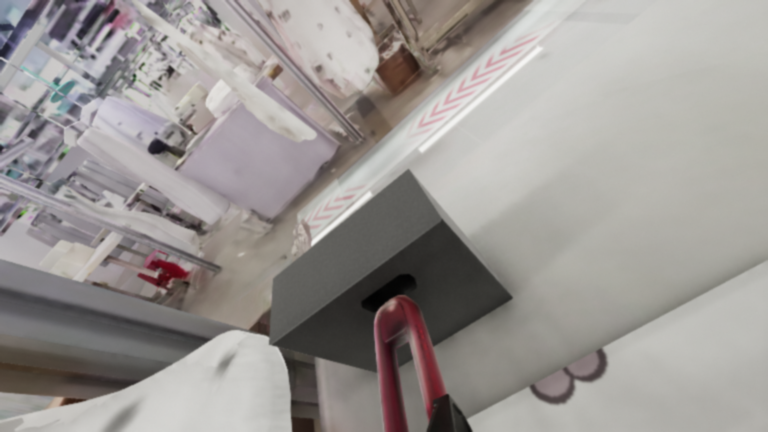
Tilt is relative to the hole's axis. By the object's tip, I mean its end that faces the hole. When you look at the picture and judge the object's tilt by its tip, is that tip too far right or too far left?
The tip is too far right.

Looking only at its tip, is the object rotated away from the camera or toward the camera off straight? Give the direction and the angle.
Away from the camera, 6°

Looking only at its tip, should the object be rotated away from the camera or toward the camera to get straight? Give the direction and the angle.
Toward the camera, 6°
